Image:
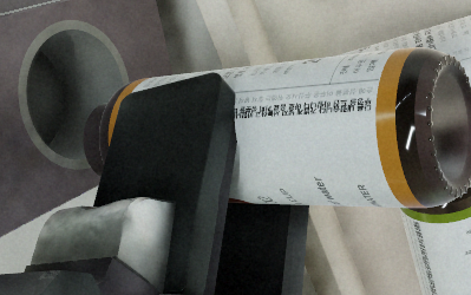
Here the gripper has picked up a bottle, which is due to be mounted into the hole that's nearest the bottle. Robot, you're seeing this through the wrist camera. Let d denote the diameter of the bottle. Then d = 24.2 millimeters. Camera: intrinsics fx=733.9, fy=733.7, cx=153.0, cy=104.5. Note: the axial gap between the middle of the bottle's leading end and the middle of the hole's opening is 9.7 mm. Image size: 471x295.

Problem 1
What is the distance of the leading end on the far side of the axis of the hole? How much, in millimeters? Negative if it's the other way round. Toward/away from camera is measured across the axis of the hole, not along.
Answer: -0.5
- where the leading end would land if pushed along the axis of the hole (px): (79, 141)

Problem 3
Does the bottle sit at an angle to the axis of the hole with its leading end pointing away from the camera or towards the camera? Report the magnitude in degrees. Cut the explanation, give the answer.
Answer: towards, 1°

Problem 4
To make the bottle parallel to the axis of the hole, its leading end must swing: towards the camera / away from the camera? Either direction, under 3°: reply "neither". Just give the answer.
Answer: neither
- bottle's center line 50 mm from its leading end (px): (330, 131)
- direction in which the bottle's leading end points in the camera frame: [-0.75, 0.06, 0.65]
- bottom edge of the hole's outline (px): (82, 159)
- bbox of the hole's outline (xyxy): [26, 29, 124, 159]
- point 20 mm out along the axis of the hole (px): (145, 88)
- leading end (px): (111, 140)
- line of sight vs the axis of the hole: 42°
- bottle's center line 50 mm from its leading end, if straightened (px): (327, 135)
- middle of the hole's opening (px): (78, 94)

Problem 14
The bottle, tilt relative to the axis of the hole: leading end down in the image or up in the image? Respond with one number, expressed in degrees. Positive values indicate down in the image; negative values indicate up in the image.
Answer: 1
